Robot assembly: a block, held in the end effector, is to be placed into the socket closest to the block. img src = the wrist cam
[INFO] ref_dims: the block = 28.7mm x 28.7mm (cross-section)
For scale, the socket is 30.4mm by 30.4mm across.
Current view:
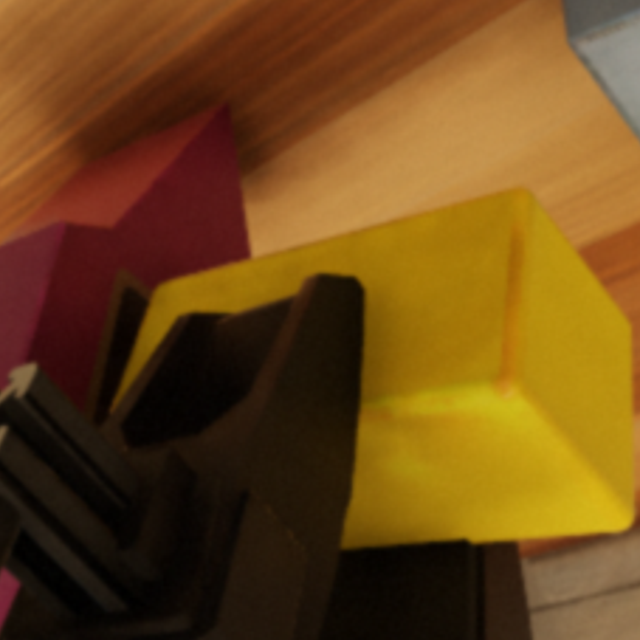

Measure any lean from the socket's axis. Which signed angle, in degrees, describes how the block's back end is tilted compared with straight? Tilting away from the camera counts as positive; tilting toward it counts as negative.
-3°
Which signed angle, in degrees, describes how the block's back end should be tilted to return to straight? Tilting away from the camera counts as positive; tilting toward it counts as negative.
+3°
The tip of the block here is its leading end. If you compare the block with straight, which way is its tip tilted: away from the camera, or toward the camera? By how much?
Away from the camera, 3 degrees
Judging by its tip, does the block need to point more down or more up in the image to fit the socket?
down
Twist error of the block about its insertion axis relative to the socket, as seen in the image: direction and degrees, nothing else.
clockwise 5°
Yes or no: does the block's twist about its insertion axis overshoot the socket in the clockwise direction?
Yes
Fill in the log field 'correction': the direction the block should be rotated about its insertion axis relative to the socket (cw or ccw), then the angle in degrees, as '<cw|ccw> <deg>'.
ccw 5
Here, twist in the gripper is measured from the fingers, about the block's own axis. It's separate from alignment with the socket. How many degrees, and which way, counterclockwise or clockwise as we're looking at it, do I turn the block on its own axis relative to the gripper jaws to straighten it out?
6 degrees clockwise
